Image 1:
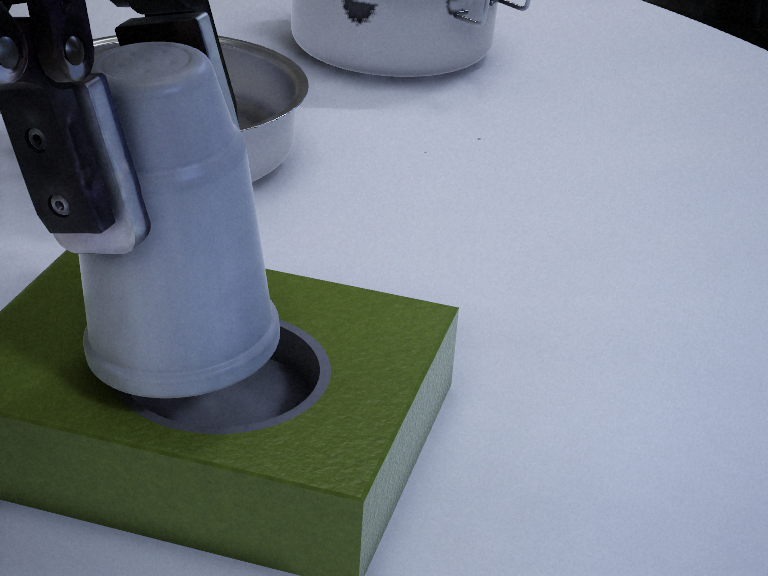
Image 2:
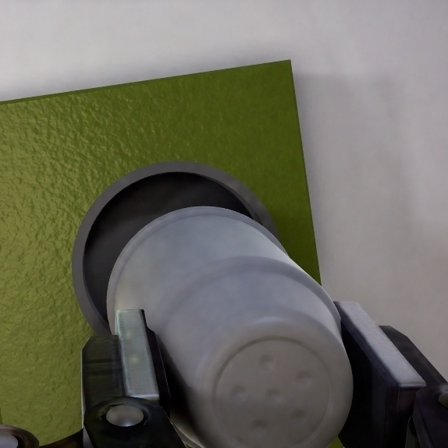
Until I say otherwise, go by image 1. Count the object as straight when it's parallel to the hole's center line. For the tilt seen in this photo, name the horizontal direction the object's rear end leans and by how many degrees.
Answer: Left, 6°
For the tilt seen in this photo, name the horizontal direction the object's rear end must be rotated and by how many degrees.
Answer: Right, 6°
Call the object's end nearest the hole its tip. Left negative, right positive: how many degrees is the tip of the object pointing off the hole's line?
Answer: 6°
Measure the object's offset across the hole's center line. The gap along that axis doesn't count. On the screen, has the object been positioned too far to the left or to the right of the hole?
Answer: It has been positioned too far to the left.
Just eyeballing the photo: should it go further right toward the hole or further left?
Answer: It should go further right.
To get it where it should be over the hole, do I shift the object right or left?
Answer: right
